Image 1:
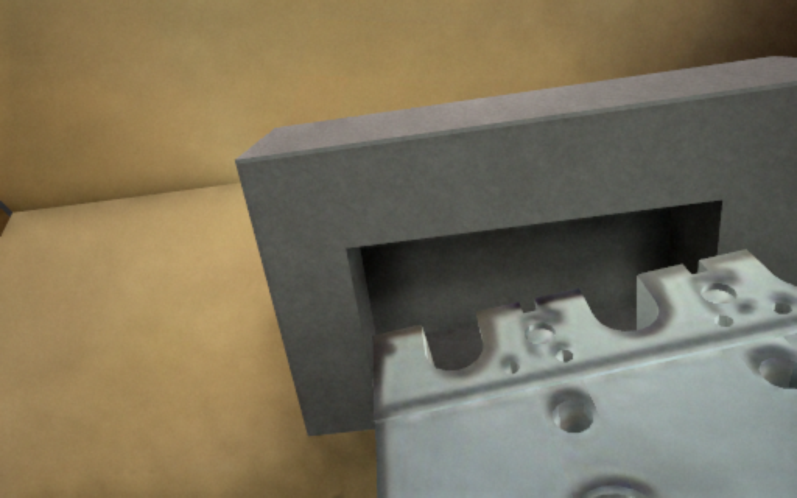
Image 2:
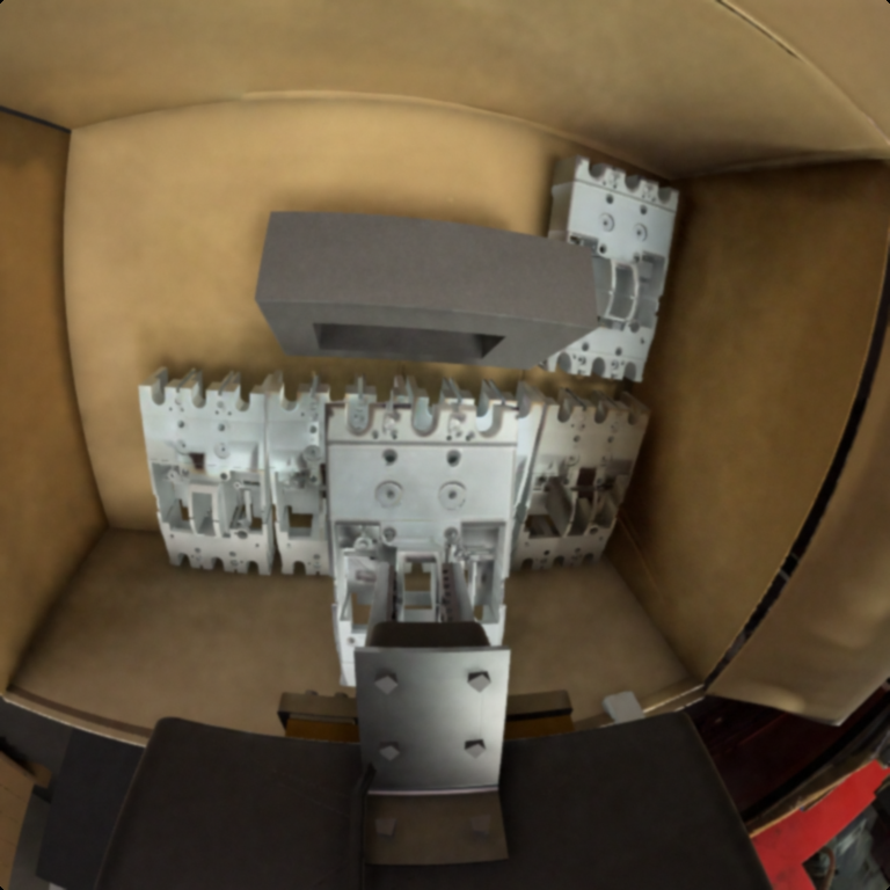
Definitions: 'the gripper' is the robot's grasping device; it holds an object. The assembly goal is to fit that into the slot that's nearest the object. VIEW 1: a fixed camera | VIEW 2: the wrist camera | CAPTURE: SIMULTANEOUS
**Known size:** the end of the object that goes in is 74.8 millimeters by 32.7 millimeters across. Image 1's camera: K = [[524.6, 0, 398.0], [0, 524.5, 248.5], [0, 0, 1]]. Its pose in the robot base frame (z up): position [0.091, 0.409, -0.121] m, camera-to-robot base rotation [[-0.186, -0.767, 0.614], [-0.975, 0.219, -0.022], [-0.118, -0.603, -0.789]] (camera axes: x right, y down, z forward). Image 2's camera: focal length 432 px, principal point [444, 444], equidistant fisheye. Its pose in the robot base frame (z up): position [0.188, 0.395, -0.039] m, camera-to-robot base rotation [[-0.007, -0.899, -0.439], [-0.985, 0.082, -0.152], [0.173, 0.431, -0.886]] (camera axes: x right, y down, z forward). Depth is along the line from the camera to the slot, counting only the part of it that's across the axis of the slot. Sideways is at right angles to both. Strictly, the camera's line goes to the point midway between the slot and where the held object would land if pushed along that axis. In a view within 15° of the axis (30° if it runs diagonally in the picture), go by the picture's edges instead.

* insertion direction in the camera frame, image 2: [0.02, -1.00, 0.08]
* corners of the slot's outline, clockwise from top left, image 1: [345, 248], [722, 199], [707, 348], [372, 386]
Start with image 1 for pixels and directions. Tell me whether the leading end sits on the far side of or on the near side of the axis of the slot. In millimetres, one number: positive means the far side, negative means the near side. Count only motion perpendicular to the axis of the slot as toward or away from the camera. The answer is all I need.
-0.7
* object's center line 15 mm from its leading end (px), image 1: [649, 428]
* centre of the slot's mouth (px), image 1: [533, 300]
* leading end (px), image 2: [421, 403]
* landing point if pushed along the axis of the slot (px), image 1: [564, 282]
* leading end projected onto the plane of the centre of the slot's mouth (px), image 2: [423, 340]
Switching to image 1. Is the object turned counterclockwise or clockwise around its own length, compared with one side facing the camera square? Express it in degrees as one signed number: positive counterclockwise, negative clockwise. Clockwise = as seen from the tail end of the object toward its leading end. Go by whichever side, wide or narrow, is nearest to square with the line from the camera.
-16
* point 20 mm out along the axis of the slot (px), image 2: [404, 386]
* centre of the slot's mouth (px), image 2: [406, 341]
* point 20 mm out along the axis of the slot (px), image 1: [558, 351]
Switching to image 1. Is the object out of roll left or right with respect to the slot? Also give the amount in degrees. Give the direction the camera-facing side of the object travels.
7° left
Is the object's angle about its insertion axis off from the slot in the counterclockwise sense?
Yes.
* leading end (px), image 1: [610, 354]
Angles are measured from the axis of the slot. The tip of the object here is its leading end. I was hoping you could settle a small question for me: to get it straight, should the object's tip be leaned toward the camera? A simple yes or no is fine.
No
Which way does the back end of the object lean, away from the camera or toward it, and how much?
Away from the camera, 12 degrees.
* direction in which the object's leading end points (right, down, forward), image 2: [0.03, -0.99, -0.13]
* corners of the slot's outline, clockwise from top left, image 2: [312, 323], [506, 336], [481, 358], [319, 349]
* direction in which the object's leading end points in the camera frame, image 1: [-0.05, -0.56, 0.83]
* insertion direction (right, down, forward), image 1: [0.00, -0.39, 0.92]
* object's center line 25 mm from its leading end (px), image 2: [420, 462]
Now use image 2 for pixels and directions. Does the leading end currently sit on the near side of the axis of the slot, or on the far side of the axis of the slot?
near side
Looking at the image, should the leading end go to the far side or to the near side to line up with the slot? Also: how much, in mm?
2.8 mm to the far side
